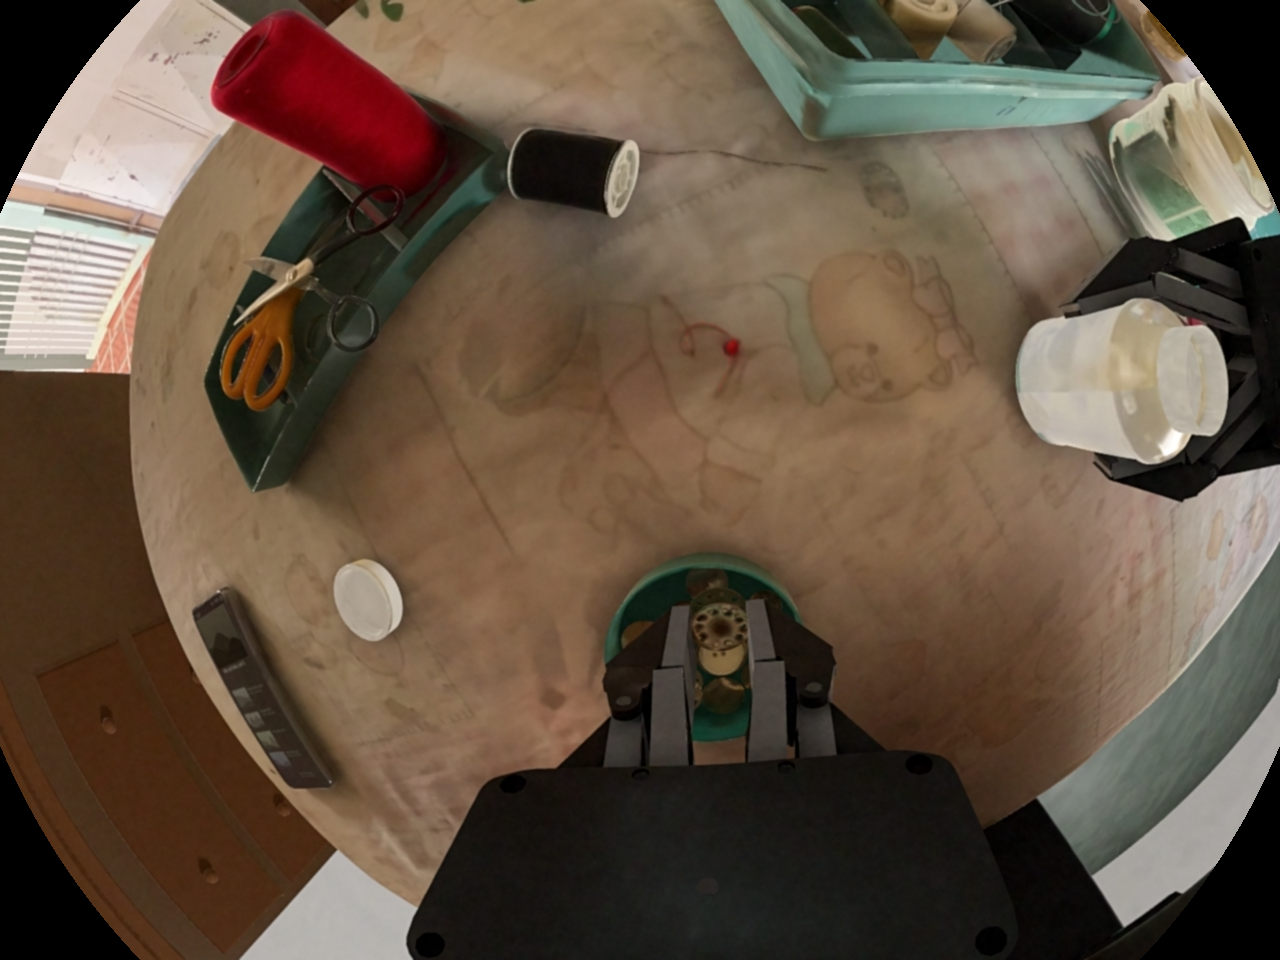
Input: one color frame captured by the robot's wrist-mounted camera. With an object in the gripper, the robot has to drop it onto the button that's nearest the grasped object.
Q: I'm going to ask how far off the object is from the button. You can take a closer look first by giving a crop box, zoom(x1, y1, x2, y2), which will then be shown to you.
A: zoom(660, 510, 800, 650)
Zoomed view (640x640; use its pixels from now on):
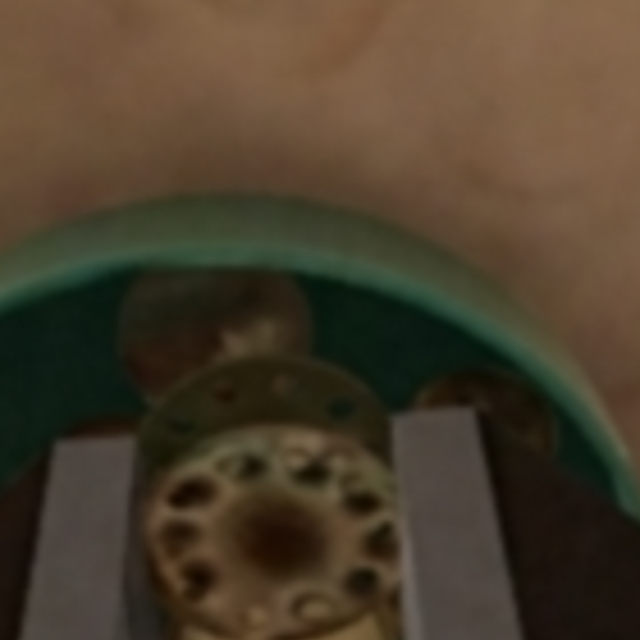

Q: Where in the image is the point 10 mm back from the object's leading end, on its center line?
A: (269, 537)

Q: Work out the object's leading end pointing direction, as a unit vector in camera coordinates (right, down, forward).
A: [0.12, -0.33, 0.94]

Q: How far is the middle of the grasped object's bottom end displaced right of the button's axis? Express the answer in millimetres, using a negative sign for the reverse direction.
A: 4

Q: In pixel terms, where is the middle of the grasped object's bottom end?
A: (267, 461)

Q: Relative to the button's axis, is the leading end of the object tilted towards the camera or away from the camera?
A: towards

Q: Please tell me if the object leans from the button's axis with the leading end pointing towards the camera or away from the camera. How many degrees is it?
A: 12° towards

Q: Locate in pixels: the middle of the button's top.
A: (214, 339)

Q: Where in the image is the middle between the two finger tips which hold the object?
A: (276, 586)

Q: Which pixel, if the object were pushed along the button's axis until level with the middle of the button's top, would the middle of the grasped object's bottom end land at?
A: (263, 333)

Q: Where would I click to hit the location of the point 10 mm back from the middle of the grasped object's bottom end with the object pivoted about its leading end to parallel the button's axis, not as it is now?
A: (268, 513)

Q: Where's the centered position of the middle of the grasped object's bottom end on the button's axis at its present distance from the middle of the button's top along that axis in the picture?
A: (210, 468)

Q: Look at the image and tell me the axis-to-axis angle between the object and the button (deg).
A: 12
